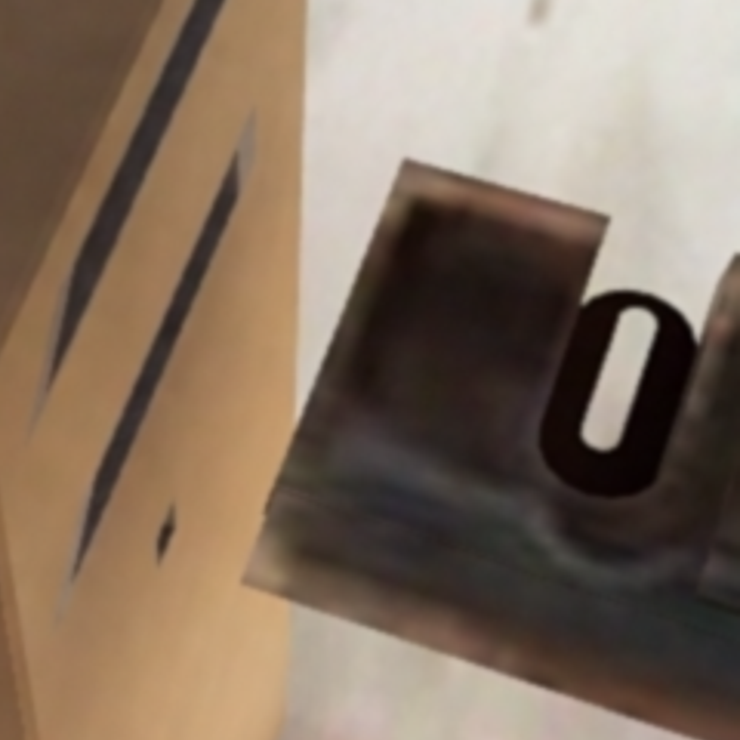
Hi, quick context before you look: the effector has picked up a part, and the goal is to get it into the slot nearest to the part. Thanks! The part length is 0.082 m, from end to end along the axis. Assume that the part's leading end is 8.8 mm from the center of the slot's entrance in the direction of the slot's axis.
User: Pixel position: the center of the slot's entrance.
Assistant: [156, 361]

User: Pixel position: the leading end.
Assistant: [322, 362]

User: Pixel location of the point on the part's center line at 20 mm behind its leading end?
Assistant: [722, 490]

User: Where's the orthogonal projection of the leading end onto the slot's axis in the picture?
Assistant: [320, 397]

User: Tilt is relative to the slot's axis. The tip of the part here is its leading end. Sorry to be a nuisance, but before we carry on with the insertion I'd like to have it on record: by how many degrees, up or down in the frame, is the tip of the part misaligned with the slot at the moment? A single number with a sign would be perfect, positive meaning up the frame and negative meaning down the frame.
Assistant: +6°

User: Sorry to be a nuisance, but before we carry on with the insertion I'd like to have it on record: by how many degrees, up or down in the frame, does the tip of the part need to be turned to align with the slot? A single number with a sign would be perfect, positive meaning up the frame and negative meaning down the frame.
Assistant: -6°

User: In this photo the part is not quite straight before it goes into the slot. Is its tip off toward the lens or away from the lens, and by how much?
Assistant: Toward the lens, 8°

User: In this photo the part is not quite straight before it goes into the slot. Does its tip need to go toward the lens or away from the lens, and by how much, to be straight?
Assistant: Away from the lens, 8°
